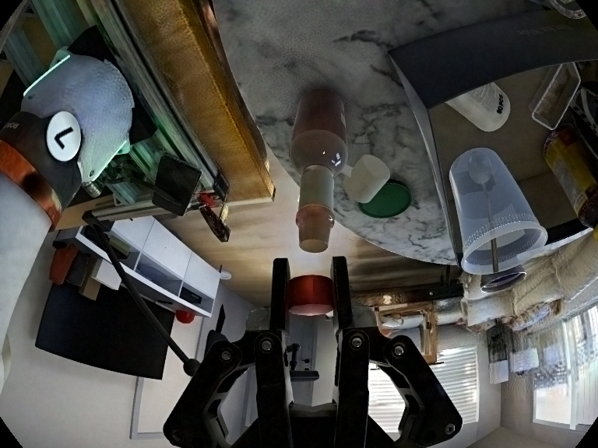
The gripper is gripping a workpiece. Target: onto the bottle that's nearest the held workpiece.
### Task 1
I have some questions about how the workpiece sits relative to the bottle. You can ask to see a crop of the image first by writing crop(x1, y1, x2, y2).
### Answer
crop(230, 180, 380, 330)
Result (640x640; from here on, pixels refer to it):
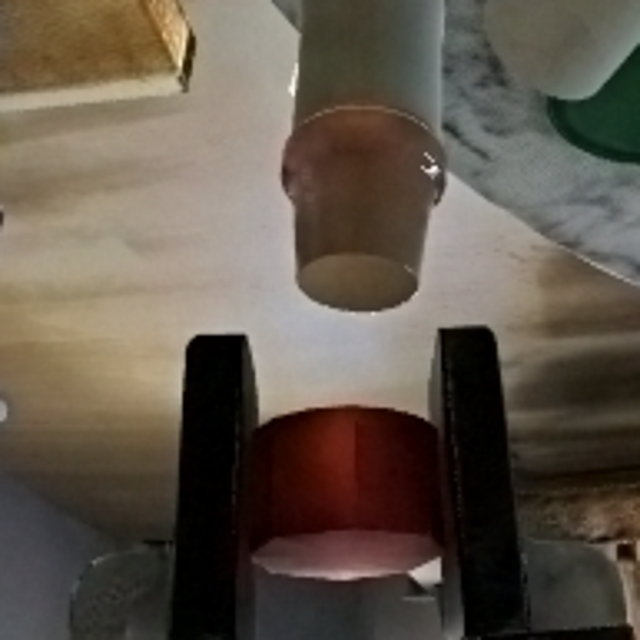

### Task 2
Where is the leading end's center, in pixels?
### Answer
(343, 443)

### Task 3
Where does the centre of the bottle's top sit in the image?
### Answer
(357, 284)

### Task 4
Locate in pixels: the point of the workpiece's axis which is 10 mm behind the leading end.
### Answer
(345, 519)

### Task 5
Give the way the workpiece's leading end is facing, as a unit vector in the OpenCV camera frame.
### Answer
[0.00, -0.82, 0.58]

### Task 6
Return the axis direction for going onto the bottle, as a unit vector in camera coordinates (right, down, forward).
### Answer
[0.09, -0.83, 0.56]

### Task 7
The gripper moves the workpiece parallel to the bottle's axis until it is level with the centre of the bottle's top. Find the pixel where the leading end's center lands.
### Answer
(357, 246)

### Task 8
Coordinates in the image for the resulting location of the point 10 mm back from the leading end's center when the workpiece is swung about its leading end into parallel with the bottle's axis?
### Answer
(338, 520)

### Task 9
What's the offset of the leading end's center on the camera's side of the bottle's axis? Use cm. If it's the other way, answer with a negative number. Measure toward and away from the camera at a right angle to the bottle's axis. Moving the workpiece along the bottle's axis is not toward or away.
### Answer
1.09

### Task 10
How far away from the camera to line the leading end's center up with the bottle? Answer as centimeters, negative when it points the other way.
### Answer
1.09

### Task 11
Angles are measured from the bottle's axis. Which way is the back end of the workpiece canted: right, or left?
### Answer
It's canted right.

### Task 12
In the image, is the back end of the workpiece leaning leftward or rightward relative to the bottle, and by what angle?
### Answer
Rightward, 5°

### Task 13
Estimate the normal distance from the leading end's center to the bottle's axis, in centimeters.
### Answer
1.09
